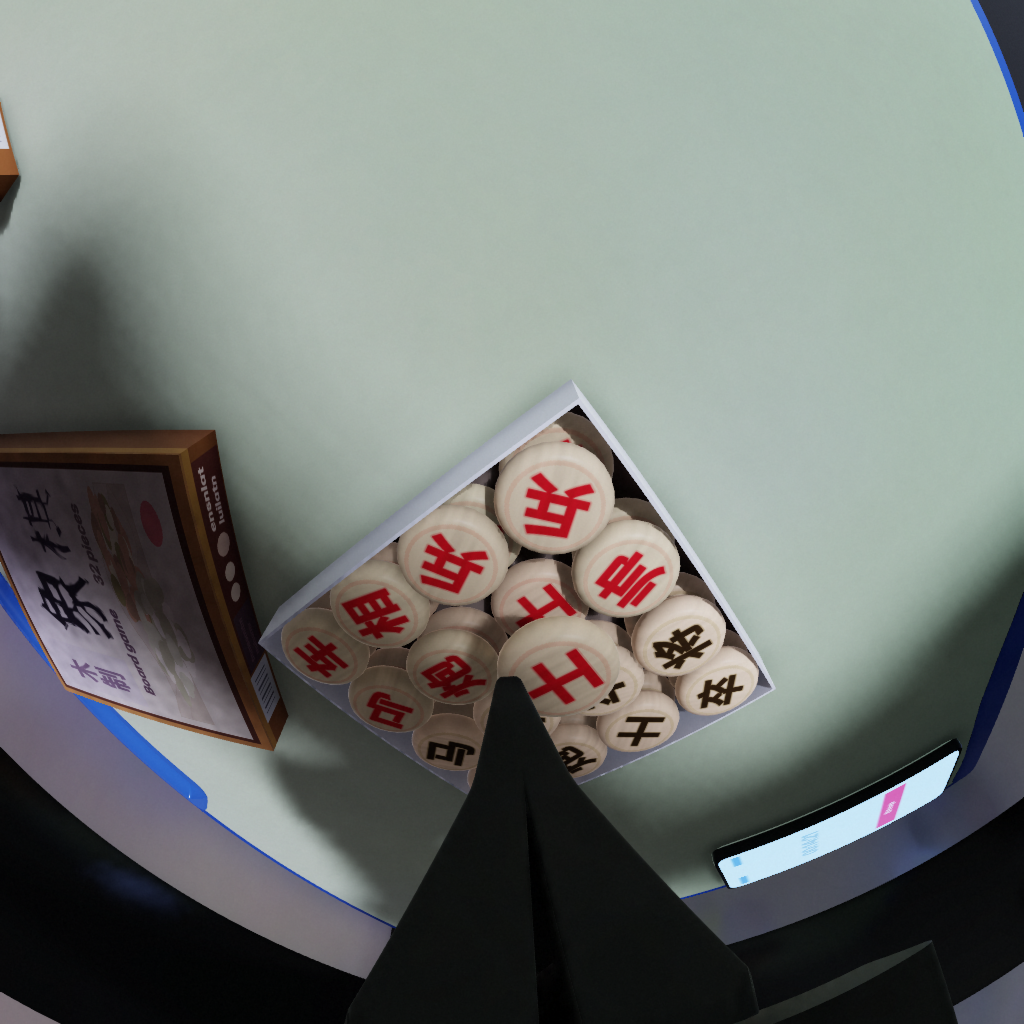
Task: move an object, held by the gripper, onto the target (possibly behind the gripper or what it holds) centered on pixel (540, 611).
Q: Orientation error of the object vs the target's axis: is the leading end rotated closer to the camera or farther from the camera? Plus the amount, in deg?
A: farther, 3 degrees

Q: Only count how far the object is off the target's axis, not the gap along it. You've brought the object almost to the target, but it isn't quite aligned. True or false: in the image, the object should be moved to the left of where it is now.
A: True

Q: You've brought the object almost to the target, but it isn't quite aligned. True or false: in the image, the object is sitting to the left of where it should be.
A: False

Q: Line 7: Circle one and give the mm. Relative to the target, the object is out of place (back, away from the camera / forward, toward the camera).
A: Forward, toward the camera, 5 mm

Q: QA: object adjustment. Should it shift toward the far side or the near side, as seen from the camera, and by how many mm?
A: Far side, 5 mm

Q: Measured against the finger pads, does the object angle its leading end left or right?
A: right

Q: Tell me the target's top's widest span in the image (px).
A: 94 px

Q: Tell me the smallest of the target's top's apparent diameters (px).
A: 72 px

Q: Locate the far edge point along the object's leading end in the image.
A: [558, 695]

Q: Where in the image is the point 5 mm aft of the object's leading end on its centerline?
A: [558, 671]

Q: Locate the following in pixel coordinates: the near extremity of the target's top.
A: [538, 573]

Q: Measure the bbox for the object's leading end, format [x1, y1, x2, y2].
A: [501, 612, 612, 695]

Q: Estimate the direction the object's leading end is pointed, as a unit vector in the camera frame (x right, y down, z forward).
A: [0.00, -0.42, 0.91]

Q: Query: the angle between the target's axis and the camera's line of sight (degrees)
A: 39 degrees

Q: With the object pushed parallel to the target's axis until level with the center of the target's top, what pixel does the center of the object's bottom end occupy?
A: [552, 596]

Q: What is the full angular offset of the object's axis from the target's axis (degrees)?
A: 3 degrees
